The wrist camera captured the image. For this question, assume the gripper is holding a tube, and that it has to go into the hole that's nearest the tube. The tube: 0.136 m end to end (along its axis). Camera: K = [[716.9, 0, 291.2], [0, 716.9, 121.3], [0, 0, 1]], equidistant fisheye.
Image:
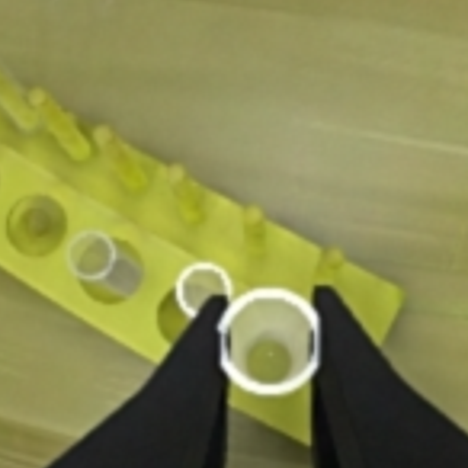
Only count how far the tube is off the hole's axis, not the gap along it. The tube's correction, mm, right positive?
2.4 mm
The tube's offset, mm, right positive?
-2.4 mm
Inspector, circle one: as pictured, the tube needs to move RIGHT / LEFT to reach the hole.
Right
